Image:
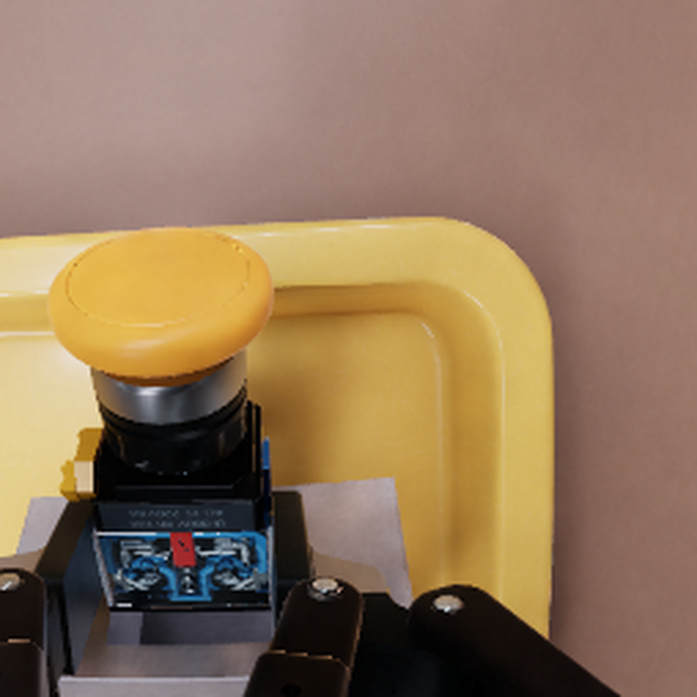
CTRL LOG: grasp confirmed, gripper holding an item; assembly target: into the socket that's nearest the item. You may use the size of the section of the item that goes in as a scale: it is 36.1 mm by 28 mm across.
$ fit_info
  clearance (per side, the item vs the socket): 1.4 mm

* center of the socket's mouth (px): (196, 588)
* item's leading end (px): (194, 563)
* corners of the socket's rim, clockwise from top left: (122, 540), (281, 533), (283, 641), (105, 645)
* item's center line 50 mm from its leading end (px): (172, 397)
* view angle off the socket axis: 37 deg
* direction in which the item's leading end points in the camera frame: [0.05, 0.85, 0.52]
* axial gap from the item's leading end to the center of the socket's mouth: 3.9 mm
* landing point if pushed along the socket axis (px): (197, 573)
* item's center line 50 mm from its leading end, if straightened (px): (154, 401)

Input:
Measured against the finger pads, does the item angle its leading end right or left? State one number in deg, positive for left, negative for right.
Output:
-2

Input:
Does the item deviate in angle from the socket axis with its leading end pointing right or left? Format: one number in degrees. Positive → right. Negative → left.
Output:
-4

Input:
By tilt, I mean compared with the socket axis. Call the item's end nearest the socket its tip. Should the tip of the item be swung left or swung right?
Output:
It should be swung right.

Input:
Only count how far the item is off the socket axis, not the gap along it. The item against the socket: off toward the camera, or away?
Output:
away

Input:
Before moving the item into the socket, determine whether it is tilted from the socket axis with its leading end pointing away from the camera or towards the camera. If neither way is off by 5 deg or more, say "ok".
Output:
ok
